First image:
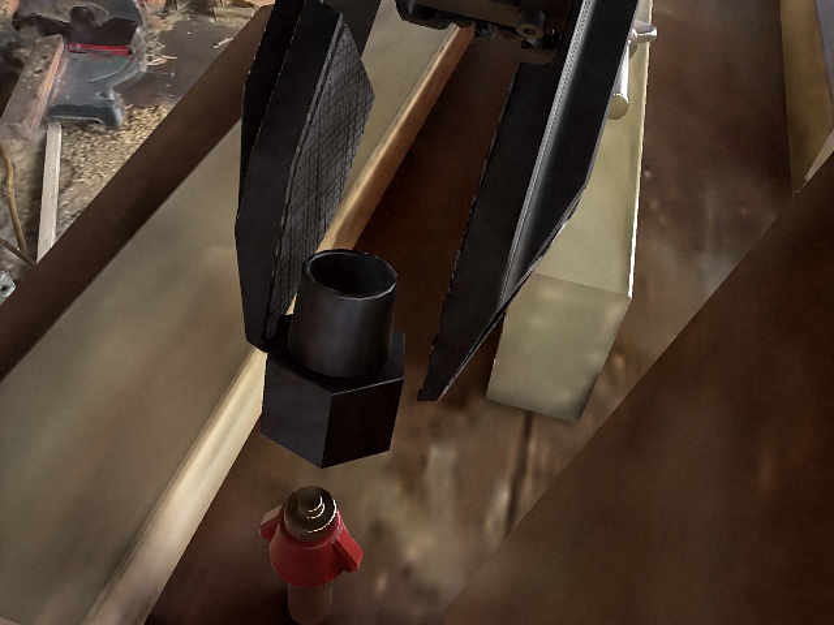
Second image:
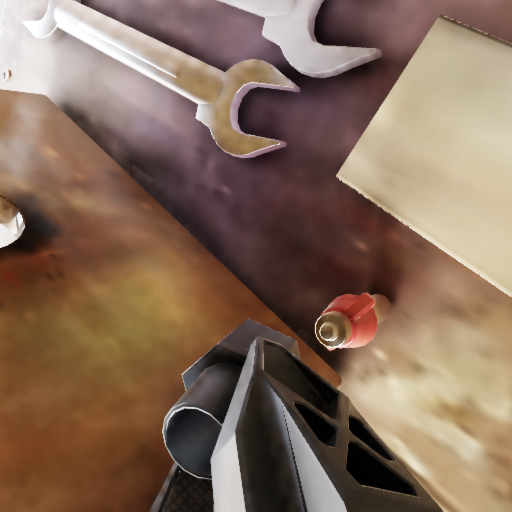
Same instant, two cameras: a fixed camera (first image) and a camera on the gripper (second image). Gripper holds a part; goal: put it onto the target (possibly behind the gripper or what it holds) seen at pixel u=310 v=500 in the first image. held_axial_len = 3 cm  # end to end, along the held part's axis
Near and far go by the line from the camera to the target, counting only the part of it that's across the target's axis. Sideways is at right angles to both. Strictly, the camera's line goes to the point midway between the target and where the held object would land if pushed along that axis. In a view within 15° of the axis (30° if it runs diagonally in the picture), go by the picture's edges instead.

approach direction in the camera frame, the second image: [0.55, -0.04, 0.84]
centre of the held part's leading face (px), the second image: (259, 367)
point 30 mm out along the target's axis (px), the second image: (275, 358)
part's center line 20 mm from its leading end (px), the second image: (222, 411)
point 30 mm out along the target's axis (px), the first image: (310, 413)
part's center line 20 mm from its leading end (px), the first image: (342, 324)
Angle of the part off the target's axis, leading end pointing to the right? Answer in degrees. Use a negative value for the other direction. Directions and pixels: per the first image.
-5
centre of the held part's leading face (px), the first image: (328, 419)
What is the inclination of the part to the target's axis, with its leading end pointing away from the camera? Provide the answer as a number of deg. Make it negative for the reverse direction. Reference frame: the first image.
-13
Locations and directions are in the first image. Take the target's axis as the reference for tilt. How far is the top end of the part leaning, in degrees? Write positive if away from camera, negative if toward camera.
+13°
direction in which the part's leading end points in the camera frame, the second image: [0.37, -0.19, 0.91]
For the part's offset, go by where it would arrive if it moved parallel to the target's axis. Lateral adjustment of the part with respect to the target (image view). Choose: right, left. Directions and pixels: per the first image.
Left
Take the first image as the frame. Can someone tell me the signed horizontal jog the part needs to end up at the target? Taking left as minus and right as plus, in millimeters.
-3.1 mm
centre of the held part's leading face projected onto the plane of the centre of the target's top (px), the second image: (315, 338)
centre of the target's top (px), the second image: (326, 333)
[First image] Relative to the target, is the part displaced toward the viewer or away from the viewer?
Toward the viewer
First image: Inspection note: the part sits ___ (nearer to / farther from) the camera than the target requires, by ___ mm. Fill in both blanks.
Nearer to, 2.6 mm
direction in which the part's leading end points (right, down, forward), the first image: [-0.18, 0.83, 0.53]
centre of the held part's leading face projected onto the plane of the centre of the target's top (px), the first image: (325, 511)
